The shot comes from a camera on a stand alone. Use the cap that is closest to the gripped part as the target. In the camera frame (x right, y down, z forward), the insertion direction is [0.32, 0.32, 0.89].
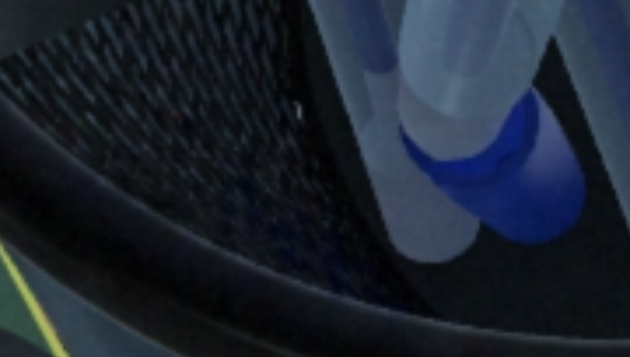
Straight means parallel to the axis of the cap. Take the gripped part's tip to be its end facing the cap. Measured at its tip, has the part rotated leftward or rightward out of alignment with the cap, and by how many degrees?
Leftward, 13°

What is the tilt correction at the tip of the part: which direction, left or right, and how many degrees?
Right, 13°

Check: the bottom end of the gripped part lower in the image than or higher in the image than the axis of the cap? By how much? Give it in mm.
Lower, 3 mm

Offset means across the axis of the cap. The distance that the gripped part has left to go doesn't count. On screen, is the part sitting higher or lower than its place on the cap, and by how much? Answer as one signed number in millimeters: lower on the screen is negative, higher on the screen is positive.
-3 mm

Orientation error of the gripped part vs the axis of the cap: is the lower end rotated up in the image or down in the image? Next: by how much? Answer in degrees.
Down, 4 degrees

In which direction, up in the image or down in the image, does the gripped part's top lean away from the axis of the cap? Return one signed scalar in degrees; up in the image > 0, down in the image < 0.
4

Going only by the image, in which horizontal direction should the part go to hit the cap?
Rightward

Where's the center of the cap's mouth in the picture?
(468, 117)

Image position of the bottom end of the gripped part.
(435, 156)

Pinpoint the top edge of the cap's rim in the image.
(464, 61)

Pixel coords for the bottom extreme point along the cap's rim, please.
(471, 175)

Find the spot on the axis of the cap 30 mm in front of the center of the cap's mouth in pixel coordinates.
(389, 28)

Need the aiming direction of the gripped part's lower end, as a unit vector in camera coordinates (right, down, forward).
[0.10, 0.41, 0.91]

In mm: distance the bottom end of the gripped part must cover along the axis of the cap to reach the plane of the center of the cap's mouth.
Can't tell exactly when looking along the axis: probably 0 to 15 mm. A look from the side would help.

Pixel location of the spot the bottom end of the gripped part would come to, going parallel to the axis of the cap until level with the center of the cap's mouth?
(443, 164)

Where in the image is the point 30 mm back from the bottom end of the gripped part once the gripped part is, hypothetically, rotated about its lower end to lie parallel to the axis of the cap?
(348, 73)
